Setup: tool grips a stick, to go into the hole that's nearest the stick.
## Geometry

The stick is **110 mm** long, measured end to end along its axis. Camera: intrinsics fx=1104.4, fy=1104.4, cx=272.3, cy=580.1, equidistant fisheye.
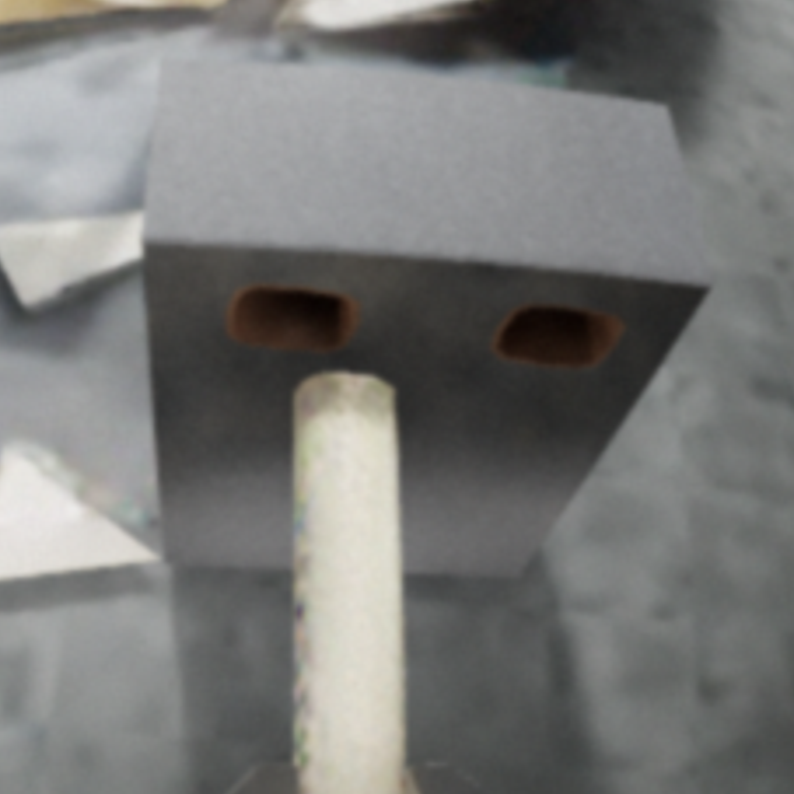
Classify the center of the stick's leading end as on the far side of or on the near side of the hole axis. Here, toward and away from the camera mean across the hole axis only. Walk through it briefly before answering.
Leading end at (343, 386), hole at (292, 319)
Gap along the axis ≈ 8.1 mm
Pushed straight in, it lands at (342, 328)
Its miss has a component of 9.0 px to the far side
Scale that way ≈ 4.89 px/mm
Offset = 9.0 / 4.89 = 1.8 mm
Answer: Far side

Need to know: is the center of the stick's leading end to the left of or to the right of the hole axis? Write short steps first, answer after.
Leading end at (343, 386), hole at (292, 319)
Gap along the axis ≈ 8.1 mm
Pushed straight in, it lands at (342, 328)
Its miss has a component of 49.6 px right
Scale that way ≈ 8.54 px/mm
Offset = 49.6 / 8.54 = 5.8 mm
Answer: Right

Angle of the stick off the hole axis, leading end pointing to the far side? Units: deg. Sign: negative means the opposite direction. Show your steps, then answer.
If it were straight, the stick would be seen about 58° from end-on
It's seen about 64° from end-on
Its rear end leans 64 - 58 = 6° to the far side, so its leading end points to the near side
Answer: -6

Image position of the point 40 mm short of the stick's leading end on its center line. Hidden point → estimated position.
(348, 737)

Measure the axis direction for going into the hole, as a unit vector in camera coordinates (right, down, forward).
[0.01, -0.93, 0.37]

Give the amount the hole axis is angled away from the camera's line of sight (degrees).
54°

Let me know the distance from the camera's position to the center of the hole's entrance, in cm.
13.0 cm

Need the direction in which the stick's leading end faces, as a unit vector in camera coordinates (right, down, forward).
[0.00, -0.96, 0.28]

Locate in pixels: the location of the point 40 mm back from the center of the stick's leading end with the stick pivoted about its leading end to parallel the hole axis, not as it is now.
(347, 729)

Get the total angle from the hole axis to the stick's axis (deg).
6°
